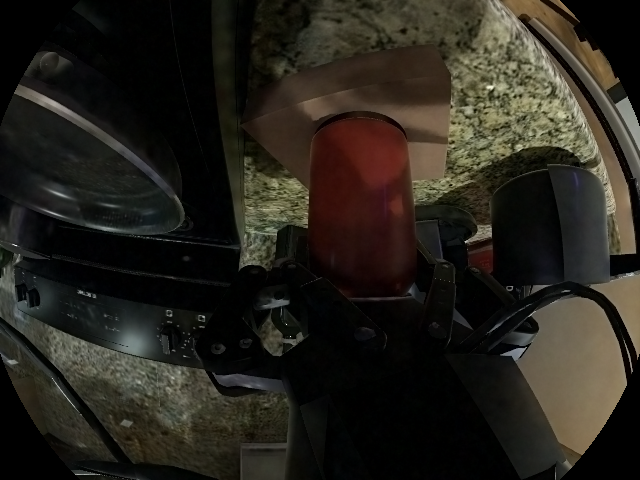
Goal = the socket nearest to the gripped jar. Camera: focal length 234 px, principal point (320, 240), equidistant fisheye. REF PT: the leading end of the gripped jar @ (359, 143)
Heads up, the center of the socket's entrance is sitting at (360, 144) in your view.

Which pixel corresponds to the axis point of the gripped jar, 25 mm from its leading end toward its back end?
(360, 173)
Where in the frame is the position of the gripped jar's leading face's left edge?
(314, 145)
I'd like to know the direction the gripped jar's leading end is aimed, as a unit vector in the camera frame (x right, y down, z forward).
[0.02, -0.99, 0.14]
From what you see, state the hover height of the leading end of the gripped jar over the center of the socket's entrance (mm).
6
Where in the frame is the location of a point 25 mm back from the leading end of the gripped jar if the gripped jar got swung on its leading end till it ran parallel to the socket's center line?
(360, 171)
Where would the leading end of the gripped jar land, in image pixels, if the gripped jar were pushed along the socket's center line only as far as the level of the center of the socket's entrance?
(358, 137)
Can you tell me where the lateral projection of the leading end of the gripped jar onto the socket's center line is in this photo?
(360, 150)
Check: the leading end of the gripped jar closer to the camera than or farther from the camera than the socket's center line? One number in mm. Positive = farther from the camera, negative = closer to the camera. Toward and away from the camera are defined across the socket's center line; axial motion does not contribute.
-9
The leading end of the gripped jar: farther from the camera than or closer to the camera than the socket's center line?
closer
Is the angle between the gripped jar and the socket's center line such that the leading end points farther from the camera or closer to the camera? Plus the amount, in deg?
7° closer
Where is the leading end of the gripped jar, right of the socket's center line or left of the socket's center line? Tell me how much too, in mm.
1 mm left
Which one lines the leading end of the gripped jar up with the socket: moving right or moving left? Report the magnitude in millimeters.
1 mm right
